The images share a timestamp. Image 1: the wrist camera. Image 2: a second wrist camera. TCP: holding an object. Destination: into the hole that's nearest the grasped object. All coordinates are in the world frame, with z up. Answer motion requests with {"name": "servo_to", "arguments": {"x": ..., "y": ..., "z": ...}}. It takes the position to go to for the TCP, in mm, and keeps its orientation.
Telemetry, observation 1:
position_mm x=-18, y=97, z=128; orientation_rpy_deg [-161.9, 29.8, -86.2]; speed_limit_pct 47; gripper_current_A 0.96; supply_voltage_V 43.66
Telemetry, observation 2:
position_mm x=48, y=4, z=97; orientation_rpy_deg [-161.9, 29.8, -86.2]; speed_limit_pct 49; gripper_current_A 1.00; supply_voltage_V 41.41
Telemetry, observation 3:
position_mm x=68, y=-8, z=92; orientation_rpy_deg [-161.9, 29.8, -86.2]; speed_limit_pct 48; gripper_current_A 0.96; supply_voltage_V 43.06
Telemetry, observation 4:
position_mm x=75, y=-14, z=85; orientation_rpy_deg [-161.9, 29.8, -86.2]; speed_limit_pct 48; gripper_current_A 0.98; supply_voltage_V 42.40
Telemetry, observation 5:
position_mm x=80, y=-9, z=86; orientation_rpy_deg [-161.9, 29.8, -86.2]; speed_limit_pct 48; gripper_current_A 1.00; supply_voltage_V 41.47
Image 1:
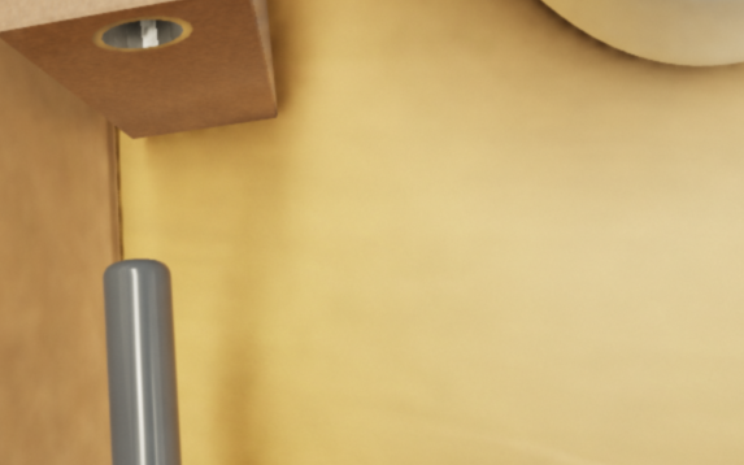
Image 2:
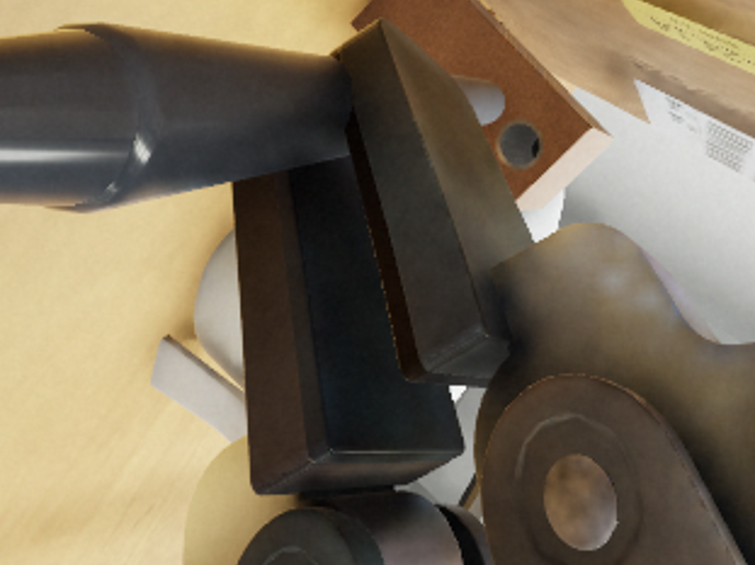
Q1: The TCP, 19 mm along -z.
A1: {"name": "servo_to", "arguments": {"x": 80, "y": -9, "z": 67}}
